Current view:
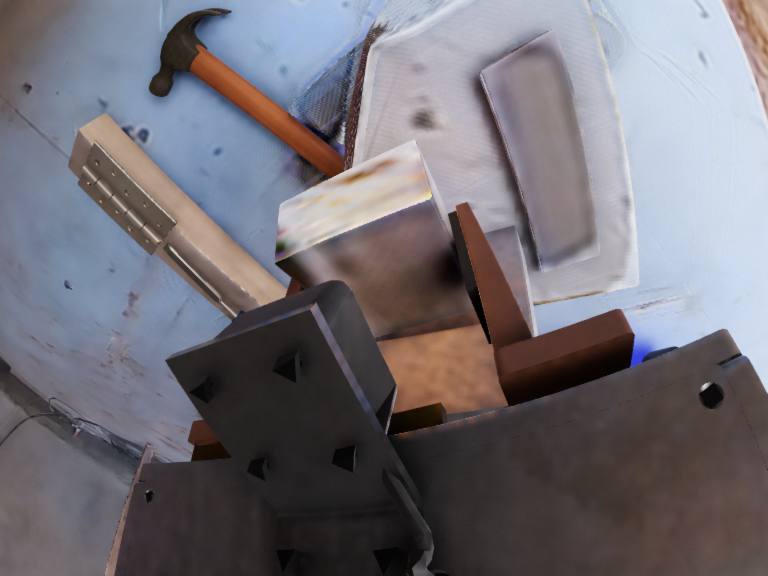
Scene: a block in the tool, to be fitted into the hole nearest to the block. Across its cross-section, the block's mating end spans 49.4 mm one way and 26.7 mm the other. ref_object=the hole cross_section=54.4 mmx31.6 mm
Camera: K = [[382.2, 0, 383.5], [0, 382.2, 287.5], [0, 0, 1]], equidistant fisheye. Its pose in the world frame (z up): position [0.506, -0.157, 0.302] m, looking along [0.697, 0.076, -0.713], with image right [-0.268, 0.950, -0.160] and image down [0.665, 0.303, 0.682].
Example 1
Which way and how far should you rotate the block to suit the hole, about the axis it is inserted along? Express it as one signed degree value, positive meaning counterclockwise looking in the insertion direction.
-8.7°
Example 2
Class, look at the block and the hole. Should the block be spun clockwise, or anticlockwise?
clockwise
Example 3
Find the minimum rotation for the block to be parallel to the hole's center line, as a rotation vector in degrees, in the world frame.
[12, -13, 4]
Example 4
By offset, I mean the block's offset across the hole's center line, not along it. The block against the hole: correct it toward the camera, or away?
toward the camera
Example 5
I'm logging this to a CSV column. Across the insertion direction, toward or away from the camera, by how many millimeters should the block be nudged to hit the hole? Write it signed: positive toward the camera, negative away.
1.6
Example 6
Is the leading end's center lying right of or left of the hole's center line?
left
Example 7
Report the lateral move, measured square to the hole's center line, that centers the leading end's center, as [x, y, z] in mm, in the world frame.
[-2.1, 2.4, 0.3]
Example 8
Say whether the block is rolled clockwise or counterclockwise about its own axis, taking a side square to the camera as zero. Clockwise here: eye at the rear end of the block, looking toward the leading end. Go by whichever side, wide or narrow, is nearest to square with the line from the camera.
clockwise
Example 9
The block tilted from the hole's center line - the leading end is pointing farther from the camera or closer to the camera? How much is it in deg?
farther, 17.8 degrees
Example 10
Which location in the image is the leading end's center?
[418, 300]
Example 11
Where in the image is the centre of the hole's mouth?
[429, 306]
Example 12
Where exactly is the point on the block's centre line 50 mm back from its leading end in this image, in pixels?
[367, 231]
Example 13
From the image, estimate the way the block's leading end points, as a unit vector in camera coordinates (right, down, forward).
[0.40, 0.47, 0.79]
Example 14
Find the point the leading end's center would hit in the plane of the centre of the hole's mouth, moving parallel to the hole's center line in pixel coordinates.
[422, 307]
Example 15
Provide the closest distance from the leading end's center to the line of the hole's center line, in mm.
3.2 mm
